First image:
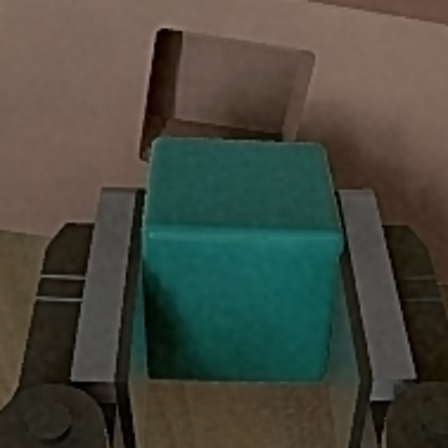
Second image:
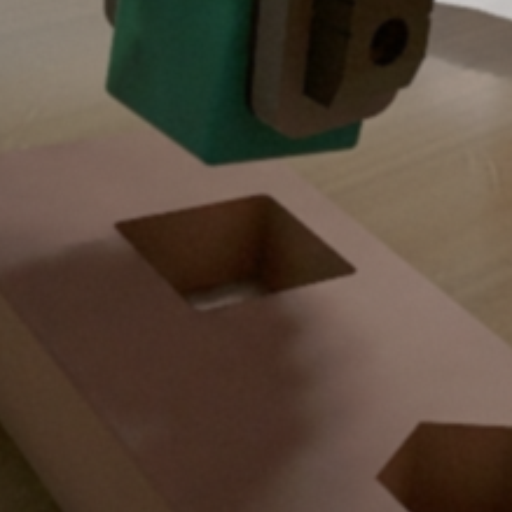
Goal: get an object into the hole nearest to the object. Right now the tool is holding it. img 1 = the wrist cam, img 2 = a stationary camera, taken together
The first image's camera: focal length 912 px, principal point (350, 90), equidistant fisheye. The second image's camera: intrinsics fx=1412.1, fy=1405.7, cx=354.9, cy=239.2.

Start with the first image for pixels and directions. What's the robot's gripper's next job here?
Swing the object's rear end 7 degrees farther from the camera, pivoting on its leading end. Roll it 6 degrees clockwise, as seen from its rear end. Move the object 1.9 mm left and 4.5 mm closer to the camera. Then push it straight in.
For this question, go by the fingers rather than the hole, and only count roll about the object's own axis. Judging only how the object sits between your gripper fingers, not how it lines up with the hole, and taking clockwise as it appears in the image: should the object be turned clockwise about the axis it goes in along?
No
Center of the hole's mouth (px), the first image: (223, 108)
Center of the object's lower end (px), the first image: (234, 211)
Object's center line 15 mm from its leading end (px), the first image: (236, 268)
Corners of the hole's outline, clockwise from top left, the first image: (156, 26), (317, 52), (284, 181), (137, 161)
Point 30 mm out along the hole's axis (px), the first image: (221, 219)
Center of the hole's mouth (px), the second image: (234, 247)
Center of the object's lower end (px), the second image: (230, 122)
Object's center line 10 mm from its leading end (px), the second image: (243, 56)
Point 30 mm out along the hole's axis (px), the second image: (250, 64)
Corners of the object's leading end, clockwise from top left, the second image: (99, 93), (250, 82), (360, 152), (207, 171)
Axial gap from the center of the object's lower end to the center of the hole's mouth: 22.7 mm
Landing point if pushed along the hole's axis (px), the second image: (218, 261)
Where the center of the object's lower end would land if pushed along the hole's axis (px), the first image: (234, 129)
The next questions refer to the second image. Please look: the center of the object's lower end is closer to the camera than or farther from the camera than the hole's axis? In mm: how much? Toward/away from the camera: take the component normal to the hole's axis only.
4.4 mm closer
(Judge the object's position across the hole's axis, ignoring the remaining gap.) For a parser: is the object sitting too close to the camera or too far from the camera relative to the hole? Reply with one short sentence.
It is too close to the camera.
